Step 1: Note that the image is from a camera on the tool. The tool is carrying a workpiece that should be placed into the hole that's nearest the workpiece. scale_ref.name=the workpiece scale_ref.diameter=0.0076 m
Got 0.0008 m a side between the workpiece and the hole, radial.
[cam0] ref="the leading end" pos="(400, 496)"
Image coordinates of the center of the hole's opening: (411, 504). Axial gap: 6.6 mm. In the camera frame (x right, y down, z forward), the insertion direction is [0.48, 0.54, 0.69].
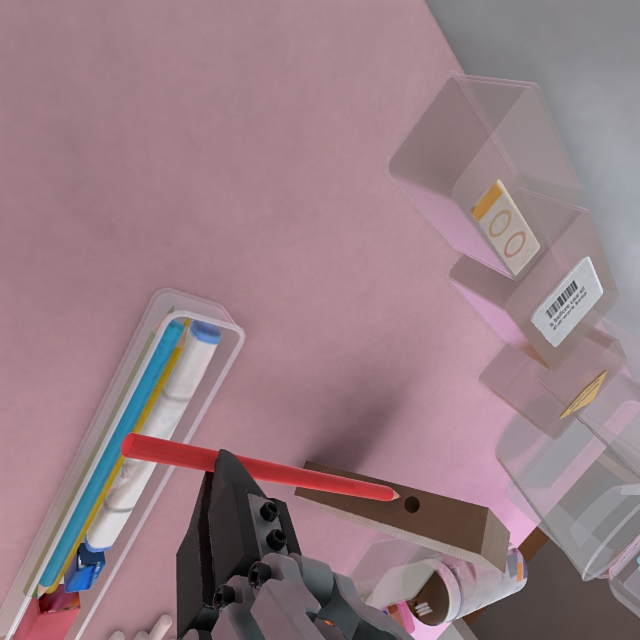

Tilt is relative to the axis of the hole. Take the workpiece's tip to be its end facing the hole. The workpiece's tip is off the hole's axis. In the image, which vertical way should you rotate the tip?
Down
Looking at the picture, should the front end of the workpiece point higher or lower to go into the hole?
lower
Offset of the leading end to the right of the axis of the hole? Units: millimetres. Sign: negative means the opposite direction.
-4
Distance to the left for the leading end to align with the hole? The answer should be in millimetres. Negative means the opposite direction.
-4
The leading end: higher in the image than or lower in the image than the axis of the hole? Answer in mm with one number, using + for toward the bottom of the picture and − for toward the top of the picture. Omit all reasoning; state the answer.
-3
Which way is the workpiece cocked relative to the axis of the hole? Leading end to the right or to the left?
Right
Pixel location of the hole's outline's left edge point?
(404, 505)
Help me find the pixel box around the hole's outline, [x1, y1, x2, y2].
[404, 496, 419, 513]
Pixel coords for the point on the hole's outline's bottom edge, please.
(413, 513)
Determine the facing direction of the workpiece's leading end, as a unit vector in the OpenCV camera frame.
[0.63, 0.36, 0.69]
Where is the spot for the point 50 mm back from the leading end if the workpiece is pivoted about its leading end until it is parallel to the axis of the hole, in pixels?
(363, 468)
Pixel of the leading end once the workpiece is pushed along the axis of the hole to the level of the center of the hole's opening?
(404, 499)
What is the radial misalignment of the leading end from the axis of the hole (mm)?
5 mm
